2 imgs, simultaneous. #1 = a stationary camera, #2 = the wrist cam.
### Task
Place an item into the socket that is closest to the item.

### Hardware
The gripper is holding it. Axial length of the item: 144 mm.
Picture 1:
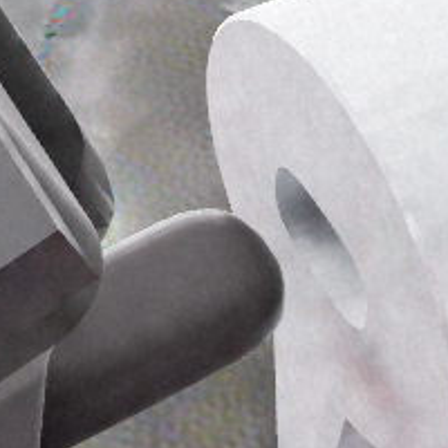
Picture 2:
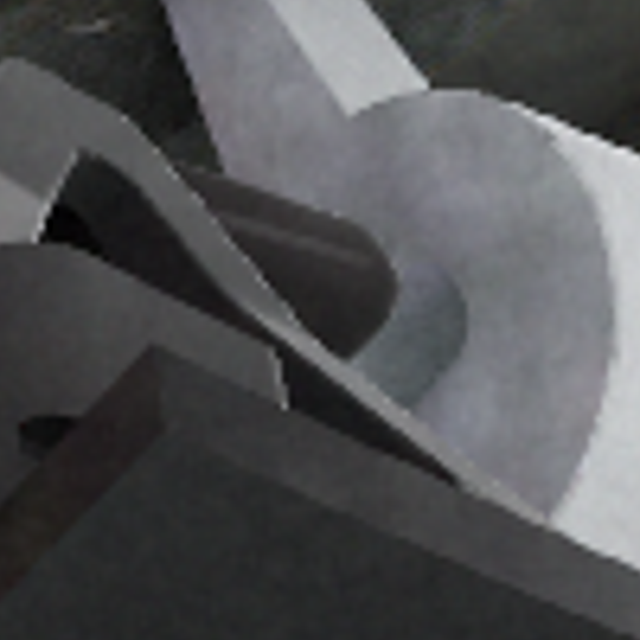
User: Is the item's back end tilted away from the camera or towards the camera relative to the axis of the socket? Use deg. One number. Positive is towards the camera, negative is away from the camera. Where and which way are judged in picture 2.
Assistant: -4

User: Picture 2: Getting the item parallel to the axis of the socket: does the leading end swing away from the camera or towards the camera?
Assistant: away

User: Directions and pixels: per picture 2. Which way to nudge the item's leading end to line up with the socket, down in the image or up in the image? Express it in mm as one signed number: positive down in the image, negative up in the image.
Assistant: 2.8

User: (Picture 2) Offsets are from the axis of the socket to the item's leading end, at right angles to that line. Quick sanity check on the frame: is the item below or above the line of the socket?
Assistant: Above

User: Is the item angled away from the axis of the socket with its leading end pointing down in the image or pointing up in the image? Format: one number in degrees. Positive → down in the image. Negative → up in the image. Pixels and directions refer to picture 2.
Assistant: 1

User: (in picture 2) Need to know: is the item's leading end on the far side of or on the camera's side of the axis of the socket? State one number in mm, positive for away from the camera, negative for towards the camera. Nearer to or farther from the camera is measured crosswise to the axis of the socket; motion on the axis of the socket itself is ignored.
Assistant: -0.6
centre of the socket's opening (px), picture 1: [319, 247]
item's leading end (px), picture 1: [269, 254]
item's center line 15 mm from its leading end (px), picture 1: [157, 312]
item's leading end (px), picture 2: [367, 320]
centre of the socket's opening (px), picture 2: [389, 354]
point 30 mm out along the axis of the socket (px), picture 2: [184, 295]
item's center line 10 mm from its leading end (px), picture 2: [297, 298]
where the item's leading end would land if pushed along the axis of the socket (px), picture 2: [401, 329]
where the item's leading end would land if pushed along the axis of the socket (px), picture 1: [308, 237]

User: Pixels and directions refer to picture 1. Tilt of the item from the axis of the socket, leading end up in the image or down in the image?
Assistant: up

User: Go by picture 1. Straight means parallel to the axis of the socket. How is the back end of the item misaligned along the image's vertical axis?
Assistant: Tilted down
